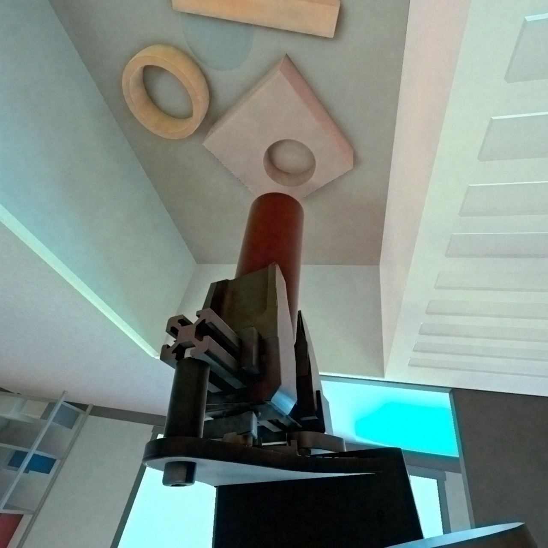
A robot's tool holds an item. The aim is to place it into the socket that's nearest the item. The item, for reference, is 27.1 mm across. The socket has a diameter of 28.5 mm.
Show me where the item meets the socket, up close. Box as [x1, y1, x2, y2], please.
[170, 100, 350, 280]
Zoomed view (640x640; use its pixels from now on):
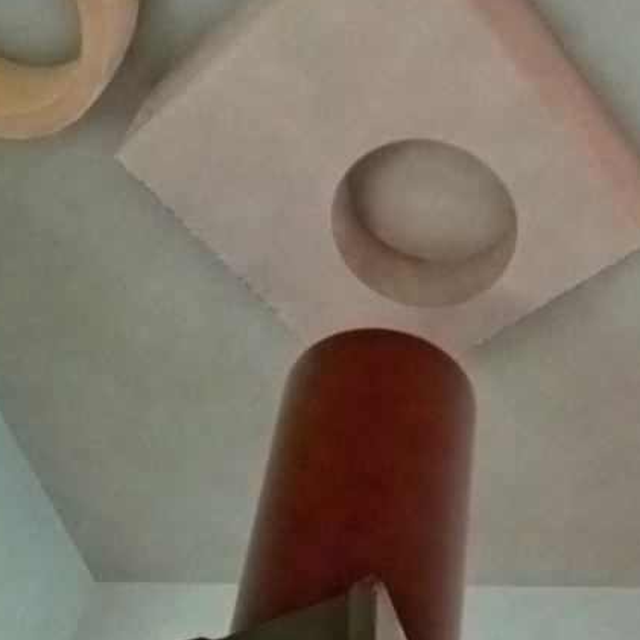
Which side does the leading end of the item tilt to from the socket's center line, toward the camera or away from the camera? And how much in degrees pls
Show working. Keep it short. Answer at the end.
If it were straight, the item would be seen about 42° from end-on
It's seen about 43° from end-on
Its tail end leans 43 - 42 = 1° away from the camera, so its leading end points toward the camera
Final answer: Toward, 1°
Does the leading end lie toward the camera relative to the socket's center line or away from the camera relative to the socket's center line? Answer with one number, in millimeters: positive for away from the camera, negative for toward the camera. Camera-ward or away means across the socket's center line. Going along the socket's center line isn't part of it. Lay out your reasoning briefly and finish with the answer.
Leading end at [380, 404], socket at [423, 228]
Gap along the axis ≈ 32.3 mm
Pushed straight in, it lands at [413, 267]
Its miss has a component of 39.6 px away from the camera
Scale that way ≈ 5.65 px/mm
Offset = 39.6 / 5.65 = 7.0 mm
Final answer: 7.0
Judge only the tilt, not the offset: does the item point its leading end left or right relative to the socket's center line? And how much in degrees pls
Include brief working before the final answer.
Leading end at [380, 404]
30 mm back along its center line: [355, 571]
If it were straight, that would be at [340, 566]
The difference has a component of 16.4 px right
At about 8.13 px/mm, that's 16.4 / 8.13 = 2.0 mm
Its tail end leans asin(2.0 / 30) = 4° that way, so its leading end points left
Final answer: Left, 4°
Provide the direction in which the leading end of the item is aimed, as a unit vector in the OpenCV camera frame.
[0.11, -0.80, 0.59]
